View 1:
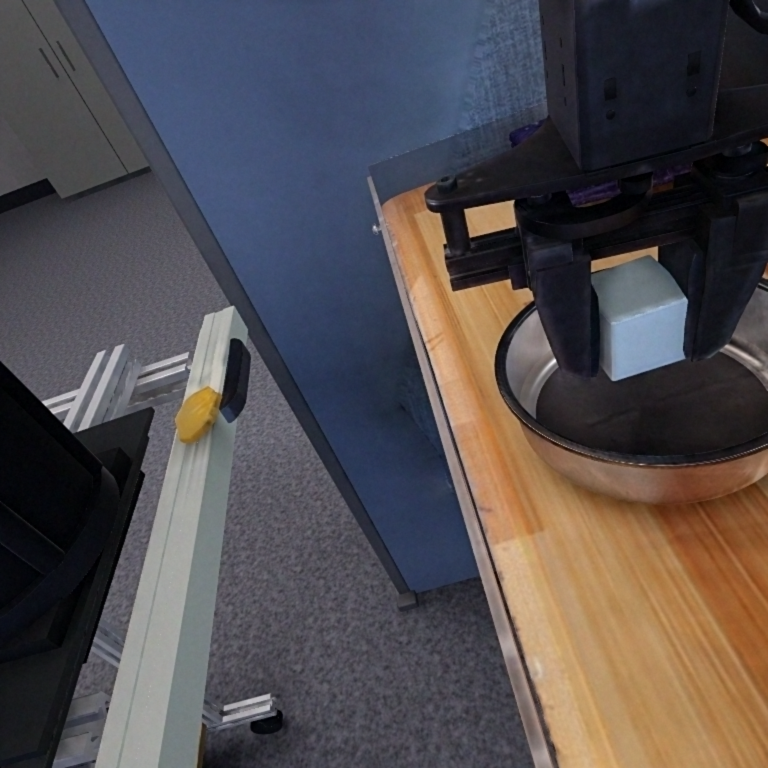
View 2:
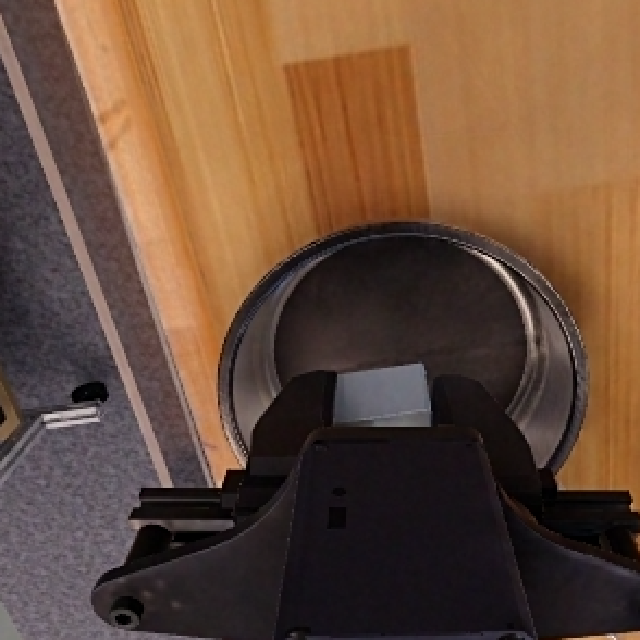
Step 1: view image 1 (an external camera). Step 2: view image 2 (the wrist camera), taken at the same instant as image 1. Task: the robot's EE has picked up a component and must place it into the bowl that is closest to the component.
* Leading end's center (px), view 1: (630, 347)
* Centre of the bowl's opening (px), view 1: (645, 345)
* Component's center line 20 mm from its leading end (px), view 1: (630, 295)
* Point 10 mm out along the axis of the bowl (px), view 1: (646, 320)
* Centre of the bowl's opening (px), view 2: (402, 404)
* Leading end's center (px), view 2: (384, 409)
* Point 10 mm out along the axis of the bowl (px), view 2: (404, 425)
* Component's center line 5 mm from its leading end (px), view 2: (384, 419)
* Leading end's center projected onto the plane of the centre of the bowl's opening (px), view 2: (384, 407)
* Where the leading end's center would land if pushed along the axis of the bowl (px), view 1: (630, 349)
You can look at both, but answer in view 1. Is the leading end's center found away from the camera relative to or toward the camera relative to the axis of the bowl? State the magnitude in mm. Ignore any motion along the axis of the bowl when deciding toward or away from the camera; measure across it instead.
Toward, 2.0 mm
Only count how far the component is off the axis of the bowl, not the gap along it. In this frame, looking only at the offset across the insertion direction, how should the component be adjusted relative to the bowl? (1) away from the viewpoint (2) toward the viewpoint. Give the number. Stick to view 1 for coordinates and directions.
1
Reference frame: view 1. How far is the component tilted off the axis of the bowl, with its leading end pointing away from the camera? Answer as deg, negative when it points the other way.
1
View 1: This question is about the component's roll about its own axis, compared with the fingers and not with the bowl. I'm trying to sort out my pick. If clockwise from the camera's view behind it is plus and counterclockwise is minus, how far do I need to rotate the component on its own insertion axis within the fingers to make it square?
11°
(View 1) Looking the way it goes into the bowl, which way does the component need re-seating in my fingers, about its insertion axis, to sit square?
Clockwise
